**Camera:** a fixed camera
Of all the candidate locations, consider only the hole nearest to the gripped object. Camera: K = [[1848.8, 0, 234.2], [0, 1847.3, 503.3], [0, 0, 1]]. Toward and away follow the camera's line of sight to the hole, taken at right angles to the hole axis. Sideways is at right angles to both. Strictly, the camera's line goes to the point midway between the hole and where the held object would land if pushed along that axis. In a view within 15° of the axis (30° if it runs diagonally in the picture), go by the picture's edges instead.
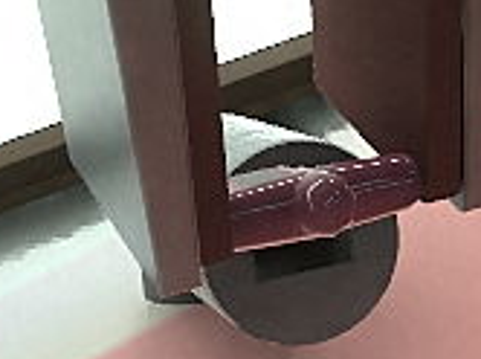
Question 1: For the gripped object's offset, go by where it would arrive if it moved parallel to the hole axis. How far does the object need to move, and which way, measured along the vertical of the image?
2.9 mm toward the bottom
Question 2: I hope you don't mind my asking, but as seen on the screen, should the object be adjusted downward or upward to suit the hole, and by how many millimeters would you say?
Downward, 2.9 mm
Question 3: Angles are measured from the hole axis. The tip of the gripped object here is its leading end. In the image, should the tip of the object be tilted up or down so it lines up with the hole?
up
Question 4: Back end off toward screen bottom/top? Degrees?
Toward screen top, 2°
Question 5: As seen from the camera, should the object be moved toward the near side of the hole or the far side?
far
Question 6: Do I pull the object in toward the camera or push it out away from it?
Push it out away from the camera, 8.3 mm.
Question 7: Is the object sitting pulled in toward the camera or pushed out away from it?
Pulled in toward the camera, 8.3 mm.
